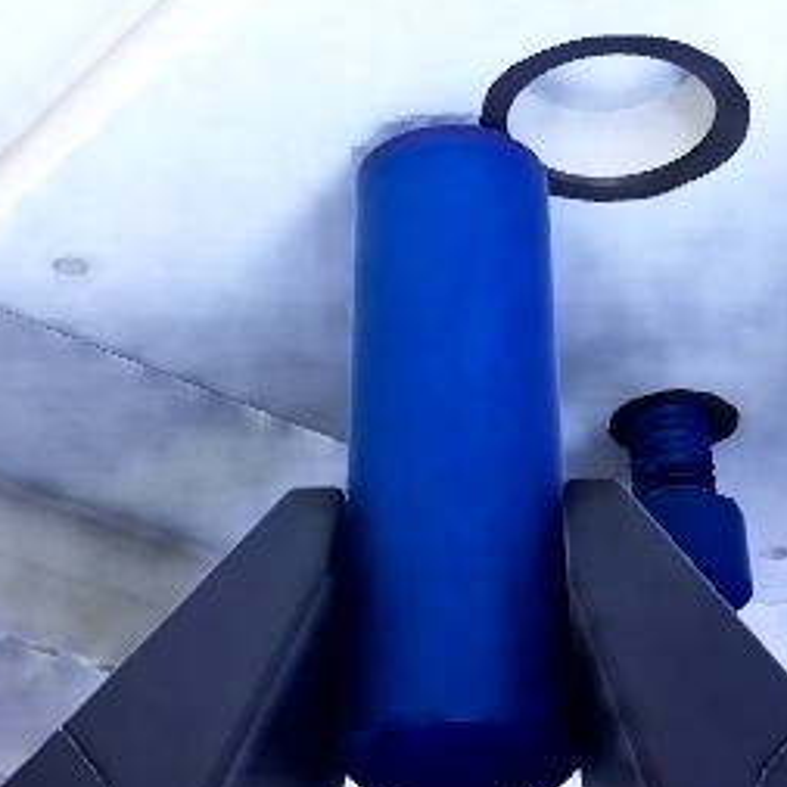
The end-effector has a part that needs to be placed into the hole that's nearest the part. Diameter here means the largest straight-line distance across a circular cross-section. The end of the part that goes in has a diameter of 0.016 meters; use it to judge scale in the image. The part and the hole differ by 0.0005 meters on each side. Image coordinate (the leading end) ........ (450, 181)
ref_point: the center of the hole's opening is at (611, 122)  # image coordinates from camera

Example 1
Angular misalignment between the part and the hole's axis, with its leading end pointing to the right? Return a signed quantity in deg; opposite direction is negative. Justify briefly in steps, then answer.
Leading end at (450, 181)
30 mm back along its center line: (458, 507)
If it were straight, that would be at (457, 511)
The difference has a component of 1.4 px to the right
At about 13.72 px/mm, that's 1.4 / 13.72 = 0.1 mm
Its rear end leans asin(0.1 / 30) = 0° that way
Final answer: 0

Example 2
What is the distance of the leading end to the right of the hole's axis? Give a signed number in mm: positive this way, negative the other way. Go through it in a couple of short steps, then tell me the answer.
Leading end at (450, 181), hole at (611, 122)
Gap along the axis ≈ 2.5 mm
Pushed straight in, it lands at (450, 158)
Its miss has a component of 162.7 px to the left
Scale that way ≈ 12.16 px/mm
Offset = 162.7 / 12.16 = 13.4 mm
Final answer: -13.4

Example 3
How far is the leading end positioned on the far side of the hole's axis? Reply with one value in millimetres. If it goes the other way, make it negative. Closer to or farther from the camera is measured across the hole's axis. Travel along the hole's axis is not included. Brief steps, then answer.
Leading end at (450, 181), hole at (611, 122)
Gap along the axis ≈ 2.5 mm
Pushed straight in, it lands at (450, 158)
Its miss has a component of 27.3 px further from the camera
Scale that way ≈ 7.46 px/mm
Offset = 27.3 / 7.46 = 3.7 mm
Final answer: 3.7
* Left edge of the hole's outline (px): (505, 128)
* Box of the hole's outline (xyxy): [506, 54, 717, 185]
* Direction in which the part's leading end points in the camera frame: [0.01, -0.75, 0.66]
